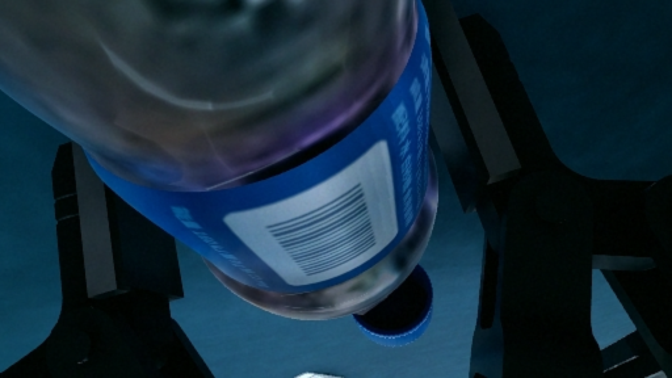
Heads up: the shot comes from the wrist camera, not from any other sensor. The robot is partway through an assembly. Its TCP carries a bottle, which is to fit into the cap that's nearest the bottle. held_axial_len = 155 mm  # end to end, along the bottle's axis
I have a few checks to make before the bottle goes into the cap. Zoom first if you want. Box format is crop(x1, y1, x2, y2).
crop(170, 58, 490, 378)
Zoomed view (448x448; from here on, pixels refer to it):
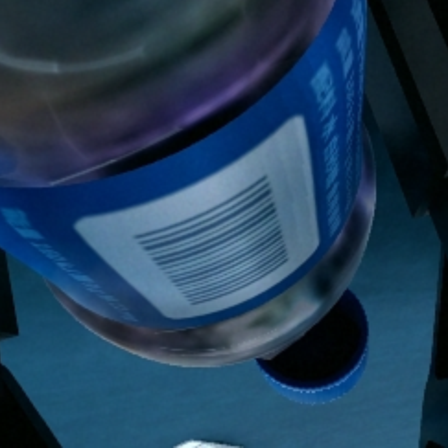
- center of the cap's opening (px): [307, 328]
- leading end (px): [259, 307]
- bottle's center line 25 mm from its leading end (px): [238, 266]
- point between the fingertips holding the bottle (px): [139, 34]
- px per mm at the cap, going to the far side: 3.8
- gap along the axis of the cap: 16.8 mm
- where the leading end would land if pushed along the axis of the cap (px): [269, 332]
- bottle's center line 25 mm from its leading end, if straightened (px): [240, 263]
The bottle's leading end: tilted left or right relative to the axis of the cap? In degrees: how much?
1° right
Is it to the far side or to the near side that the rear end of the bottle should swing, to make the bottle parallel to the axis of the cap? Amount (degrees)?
1° to the far side
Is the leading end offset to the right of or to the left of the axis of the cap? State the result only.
left
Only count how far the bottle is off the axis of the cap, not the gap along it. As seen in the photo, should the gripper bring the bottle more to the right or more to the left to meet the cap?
It should bring it more to the right.
